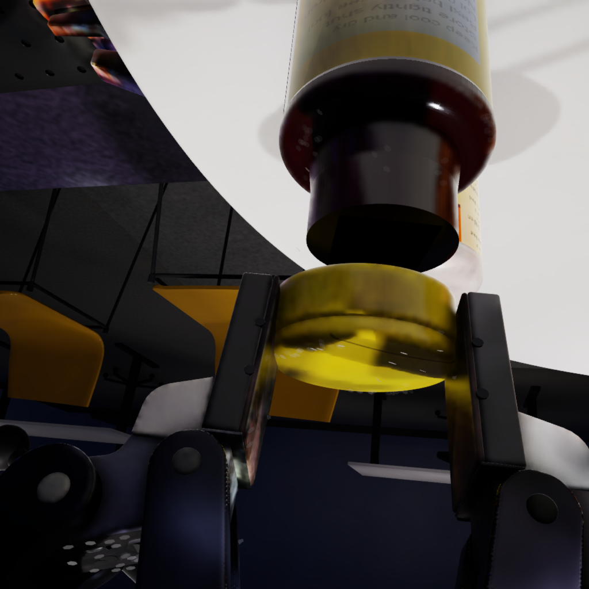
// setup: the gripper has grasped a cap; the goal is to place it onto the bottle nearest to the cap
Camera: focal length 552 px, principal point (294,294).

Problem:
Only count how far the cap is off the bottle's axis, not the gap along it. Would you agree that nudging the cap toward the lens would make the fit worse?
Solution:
No
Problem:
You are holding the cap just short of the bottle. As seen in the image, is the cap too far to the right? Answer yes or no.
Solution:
No
